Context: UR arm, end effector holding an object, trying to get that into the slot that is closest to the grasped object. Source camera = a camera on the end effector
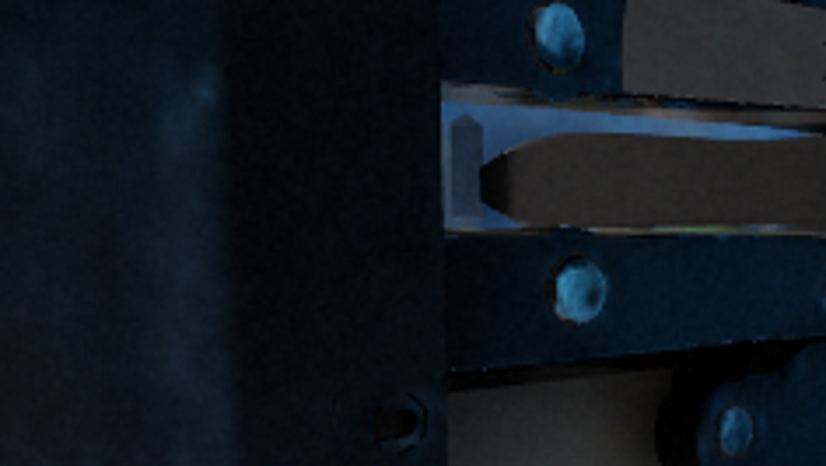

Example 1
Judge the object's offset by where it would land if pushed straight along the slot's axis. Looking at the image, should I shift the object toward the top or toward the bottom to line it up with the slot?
Shift it toward the top of the image.

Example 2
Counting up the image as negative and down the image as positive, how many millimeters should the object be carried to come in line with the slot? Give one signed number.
-1.7 mm

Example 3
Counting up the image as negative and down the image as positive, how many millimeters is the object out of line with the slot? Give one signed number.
+1.7 mm

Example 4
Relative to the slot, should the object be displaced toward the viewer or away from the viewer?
Toward the viewer

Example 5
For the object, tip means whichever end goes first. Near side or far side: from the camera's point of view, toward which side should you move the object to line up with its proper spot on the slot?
Near side

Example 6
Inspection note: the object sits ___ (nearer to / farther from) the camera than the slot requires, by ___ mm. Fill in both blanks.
Farther from, 1.7 mm

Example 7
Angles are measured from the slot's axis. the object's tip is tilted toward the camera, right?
no

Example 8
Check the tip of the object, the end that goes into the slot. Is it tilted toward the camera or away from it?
Away from it
